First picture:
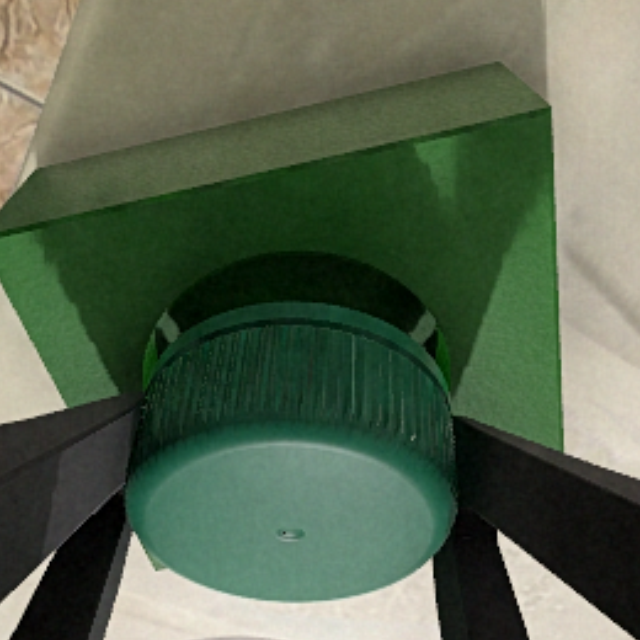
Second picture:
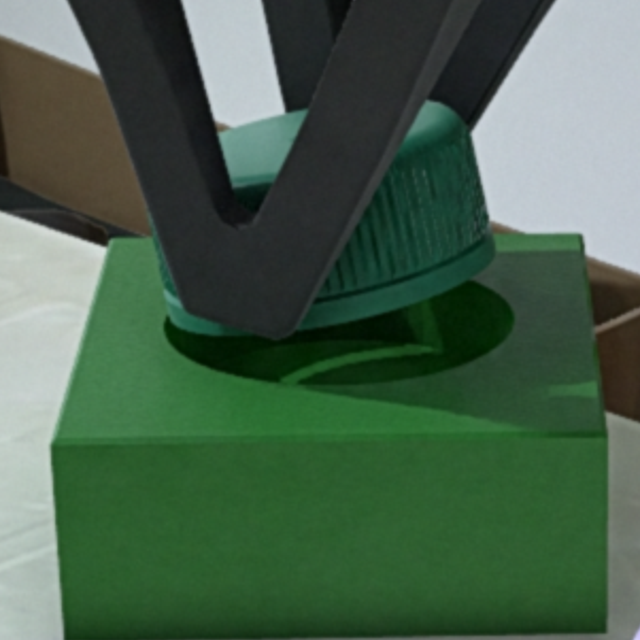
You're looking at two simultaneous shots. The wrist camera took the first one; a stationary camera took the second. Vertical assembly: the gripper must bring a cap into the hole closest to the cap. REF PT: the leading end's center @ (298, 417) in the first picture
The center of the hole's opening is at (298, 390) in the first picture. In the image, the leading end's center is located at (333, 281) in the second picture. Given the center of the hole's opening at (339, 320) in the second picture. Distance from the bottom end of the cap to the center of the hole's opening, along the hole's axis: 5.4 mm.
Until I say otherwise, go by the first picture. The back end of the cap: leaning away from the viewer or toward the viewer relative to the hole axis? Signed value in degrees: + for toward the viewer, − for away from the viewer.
-11
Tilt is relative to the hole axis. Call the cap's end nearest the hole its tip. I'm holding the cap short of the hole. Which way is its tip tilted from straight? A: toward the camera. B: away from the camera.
A
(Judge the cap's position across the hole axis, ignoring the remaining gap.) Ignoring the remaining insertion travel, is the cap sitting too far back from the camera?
Yes.
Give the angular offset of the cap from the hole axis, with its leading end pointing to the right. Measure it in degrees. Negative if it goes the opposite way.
3
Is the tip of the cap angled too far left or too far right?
Too far right
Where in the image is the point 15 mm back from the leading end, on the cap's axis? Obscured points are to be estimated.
(294, 505)
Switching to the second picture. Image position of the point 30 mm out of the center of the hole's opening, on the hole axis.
(332, 97)
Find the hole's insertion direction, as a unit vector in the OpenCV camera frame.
[-0.01, 0.92, 0.40]
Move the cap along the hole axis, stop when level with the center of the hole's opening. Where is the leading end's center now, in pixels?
(334, 319)
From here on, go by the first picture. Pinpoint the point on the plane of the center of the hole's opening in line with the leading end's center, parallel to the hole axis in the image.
(298, 394)
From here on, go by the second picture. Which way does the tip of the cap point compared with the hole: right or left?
Right
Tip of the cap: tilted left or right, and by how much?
Right by 10°
